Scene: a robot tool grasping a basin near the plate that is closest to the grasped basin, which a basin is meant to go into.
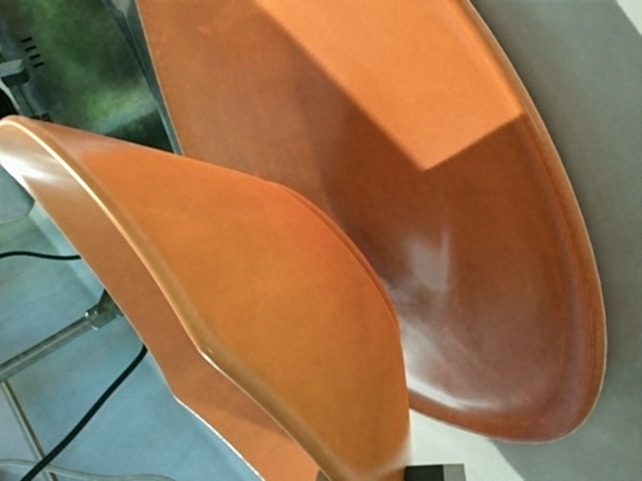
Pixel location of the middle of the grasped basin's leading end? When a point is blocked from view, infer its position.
(318, 272)
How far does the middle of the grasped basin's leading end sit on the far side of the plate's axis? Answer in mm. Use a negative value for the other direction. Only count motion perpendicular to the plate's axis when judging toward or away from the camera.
-6.7
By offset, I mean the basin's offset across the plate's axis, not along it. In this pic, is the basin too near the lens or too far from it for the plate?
Too near
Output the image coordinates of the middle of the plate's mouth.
(301, 191)
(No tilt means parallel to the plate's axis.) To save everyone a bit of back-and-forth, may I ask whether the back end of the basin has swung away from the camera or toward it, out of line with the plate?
Away
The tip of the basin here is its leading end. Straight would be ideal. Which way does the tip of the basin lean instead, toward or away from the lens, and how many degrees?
Toward the lens, 2°
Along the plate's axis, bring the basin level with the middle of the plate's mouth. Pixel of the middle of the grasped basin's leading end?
(350, 249)
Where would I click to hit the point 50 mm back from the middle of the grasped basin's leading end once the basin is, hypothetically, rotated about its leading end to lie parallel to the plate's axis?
(210, 350)
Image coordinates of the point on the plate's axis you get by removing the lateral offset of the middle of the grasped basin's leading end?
(269, 211)
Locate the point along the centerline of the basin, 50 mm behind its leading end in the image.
(216, 359)
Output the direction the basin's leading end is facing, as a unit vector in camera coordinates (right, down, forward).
[0.71, -0.58, 0.39]
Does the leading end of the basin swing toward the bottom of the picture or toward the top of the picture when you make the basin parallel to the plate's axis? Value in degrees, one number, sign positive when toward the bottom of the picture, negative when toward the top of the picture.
5
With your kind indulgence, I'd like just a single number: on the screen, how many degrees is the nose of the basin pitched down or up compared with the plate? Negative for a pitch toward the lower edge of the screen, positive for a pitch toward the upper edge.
+5°
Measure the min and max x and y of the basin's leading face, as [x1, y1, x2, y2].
[247, 180, 401, 356]
